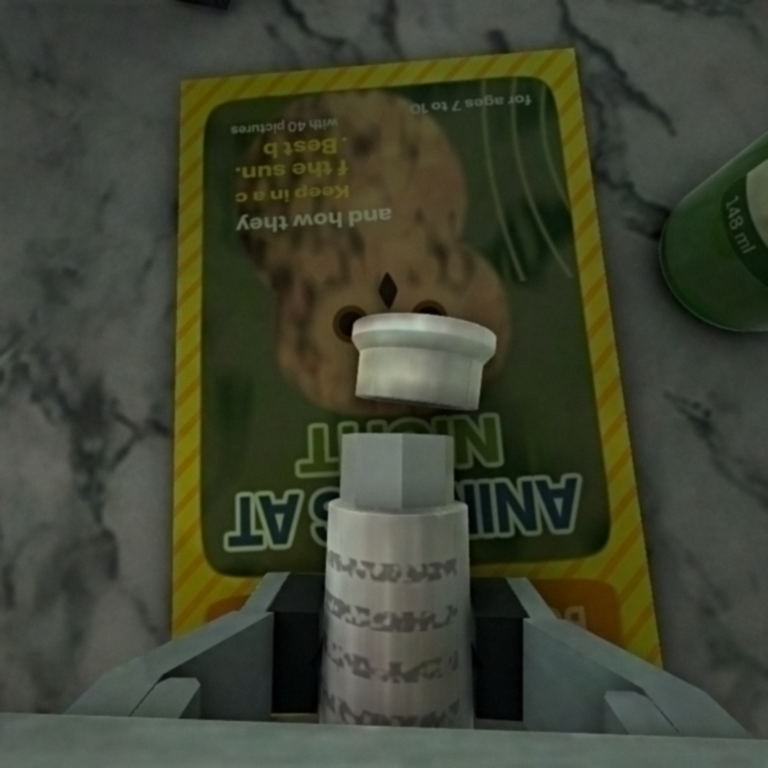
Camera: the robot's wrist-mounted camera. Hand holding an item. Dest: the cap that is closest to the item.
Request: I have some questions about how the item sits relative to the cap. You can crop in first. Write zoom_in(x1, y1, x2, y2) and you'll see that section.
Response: zoom_in(140, 290, 610, 760)
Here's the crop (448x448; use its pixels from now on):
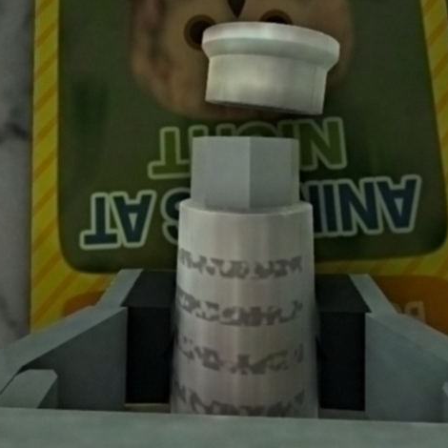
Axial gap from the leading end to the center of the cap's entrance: 8 mm
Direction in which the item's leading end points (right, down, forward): [0.02, -0.98, 0.18]
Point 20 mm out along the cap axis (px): [253, 189]
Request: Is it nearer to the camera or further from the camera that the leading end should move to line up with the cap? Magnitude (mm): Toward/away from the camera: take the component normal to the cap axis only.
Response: Hard to tell from this view: probably between 5 mm nearer and 18 mm further. I'd look again from closer, or from another side.
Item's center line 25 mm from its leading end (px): [244, 256]
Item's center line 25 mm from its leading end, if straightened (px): [232, 251]
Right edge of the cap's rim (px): [314, 114]
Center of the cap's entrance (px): [262, 108]
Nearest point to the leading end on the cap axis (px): [259, 138]
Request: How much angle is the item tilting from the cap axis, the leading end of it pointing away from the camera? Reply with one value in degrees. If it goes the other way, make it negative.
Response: 5
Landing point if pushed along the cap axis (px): [249, 105]
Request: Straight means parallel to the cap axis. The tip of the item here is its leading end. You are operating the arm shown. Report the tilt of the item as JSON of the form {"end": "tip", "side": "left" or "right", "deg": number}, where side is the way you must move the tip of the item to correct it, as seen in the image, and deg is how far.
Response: {"end": "tip", "side": "right", "deg": 6}
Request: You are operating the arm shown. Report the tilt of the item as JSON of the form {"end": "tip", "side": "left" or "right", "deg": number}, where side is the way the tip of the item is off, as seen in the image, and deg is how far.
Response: {"end": "tip", "side": "left", "deg": 6}
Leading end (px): [245, 138]
